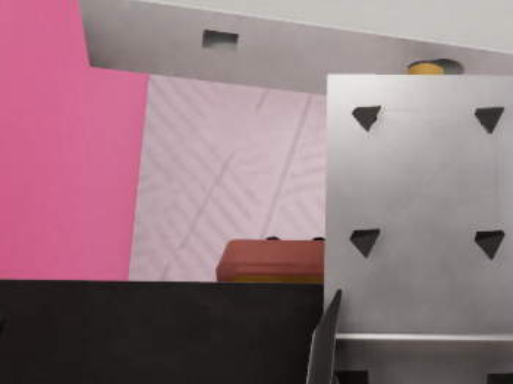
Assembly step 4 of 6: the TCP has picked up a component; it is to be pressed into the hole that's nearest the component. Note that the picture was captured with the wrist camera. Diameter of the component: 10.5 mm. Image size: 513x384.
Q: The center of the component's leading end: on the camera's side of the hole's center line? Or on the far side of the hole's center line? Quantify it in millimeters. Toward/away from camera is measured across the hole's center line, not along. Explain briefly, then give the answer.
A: Leading end at (425, 68), hole at (441, 70)
Gap along the axis ≈ 4.8 mm
Pushed straight in, it lands at (424, 54)
Its miss has a component of 17.1 px towards the camera
Scale that way ≈ 1.75 px/mm
Offset = 17.1 / 1.75 = 9.8 mm
Answer: 9.8 mm to the camera's side

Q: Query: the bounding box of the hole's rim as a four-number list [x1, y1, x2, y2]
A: [419, 58, 464, 81]

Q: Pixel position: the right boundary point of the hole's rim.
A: (464, 69)

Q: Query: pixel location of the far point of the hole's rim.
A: (442, 81)

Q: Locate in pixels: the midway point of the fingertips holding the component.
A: (426, 142)

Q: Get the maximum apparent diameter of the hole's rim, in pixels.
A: 45

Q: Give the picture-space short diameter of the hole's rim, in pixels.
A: 23
